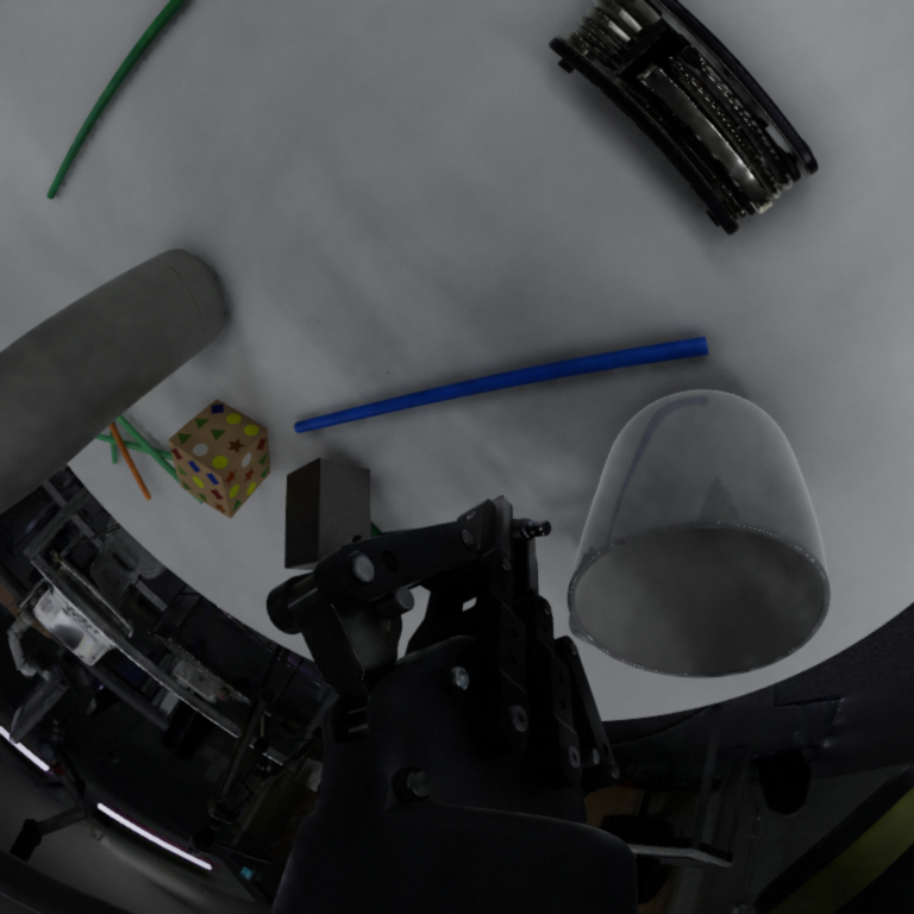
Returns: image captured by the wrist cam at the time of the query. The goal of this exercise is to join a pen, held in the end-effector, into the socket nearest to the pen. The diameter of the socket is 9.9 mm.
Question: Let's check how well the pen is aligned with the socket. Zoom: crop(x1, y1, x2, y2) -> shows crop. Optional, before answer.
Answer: crop(300, 480, 420, 600)
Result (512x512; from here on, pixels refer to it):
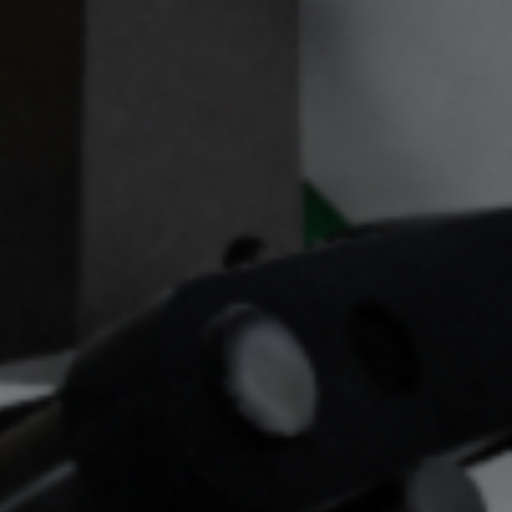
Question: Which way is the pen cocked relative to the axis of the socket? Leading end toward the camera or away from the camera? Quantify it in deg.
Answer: Hard to tell from this view: probably between 8 deg toward and 26 deg away. I'd look again from closer, or from another side.
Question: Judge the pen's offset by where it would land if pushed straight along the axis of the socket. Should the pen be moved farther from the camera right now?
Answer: Yes
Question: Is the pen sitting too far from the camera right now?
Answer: No
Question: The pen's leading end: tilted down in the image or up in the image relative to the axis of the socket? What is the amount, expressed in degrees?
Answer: Unclear from this view: probably between 17 deg up and 17 deg down. A closer look or another angle would help.
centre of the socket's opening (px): x=250, y=269
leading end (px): x=316, y=252
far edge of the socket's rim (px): x=277, y=263
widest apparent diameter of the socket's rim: 68 px
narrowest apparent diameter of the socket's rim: 54 px
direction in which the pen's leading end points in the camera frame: [-0.59, 0.17, 0.79]
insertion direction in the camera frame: [-0.73, 0.27, 0.63]
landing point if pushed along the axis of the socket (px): x=239, y=271
